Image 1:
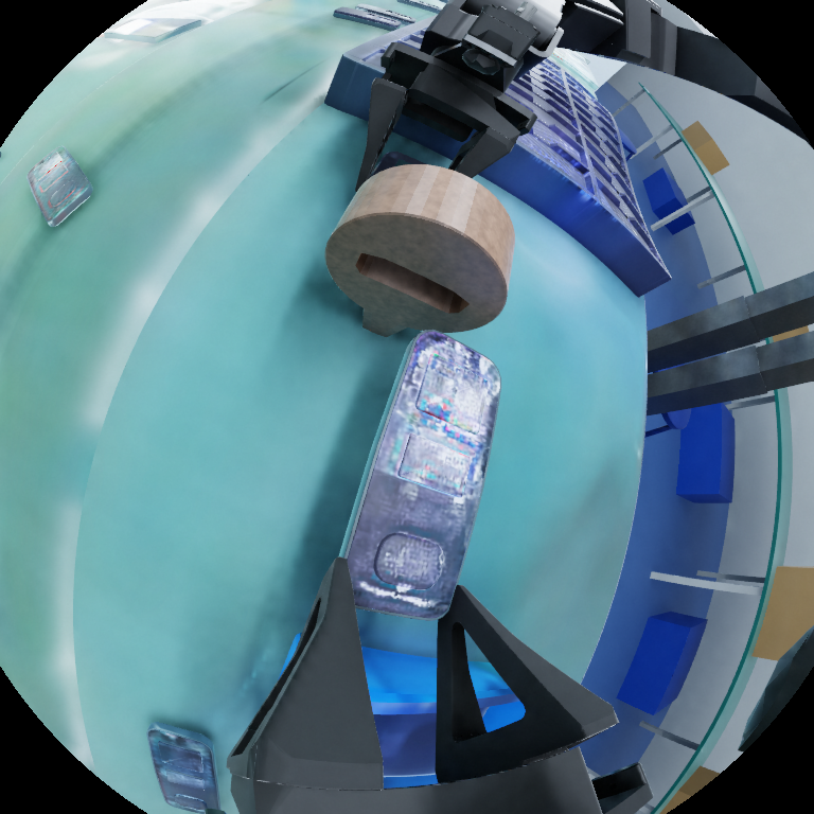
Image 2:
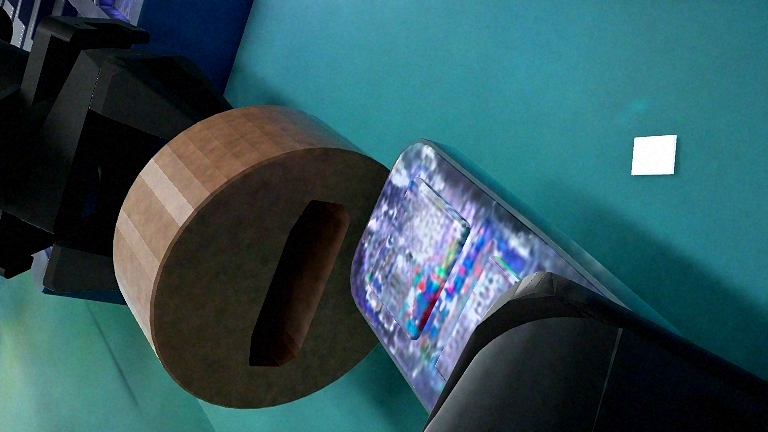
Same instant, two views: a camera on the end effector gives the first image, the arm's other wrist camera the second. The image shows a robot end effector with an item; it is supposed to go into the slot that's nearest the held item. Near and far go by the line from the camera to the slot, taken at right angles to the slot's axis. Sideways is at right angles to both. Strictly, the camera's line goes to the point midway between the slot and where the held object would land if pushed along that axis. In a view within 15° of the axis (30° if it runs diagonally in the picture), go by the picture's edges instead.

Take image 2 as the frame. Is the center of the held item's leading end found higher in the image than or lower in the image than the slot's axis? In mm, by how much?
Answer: higher, 31.3 mm
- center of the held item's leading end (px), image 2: [387, 209]
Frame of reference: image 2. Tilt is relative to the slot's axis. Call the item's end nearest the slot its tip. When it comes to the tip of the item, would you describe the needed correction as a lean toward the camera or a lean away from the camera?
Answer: Toward
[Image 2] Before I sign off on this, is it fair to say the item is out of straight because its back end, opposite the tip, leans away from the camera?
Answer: No
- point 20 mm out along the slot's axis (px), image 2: [332, 325]
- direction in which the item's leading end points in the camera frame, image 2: [-0.41, -0.46, 0.79]
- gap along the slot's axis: 15.3 mm
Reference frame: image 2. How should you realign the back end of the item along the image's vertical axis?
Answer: Tilt it up
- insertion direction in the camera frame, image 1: [0.27, -0.93, 0.25]
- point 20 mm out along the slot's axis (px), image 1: [399, 322]
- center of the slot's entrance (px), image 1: [412, 284]
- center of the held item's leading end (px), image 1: [460, 347]
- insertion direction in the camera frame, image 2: [-0.52, -0.43, 0.74]
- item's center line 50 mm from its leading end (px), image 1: [434, 450]
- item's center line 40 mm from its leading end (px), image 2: [462, 292]
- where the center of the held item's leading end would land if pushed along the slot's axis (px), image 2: [358, 185]
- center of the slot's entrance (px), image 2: [297, 287]
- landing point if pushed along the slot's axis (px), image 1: [467, 320]
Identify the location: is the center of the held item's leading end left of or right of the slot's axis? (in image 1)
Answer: right
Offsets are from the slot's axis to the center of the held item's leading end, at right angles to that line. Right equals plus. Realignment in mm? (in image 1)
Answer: -28.4 mm
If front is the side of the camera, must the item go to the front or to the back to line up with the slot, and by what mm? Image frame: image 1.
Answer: To the front, 16.4 mm.
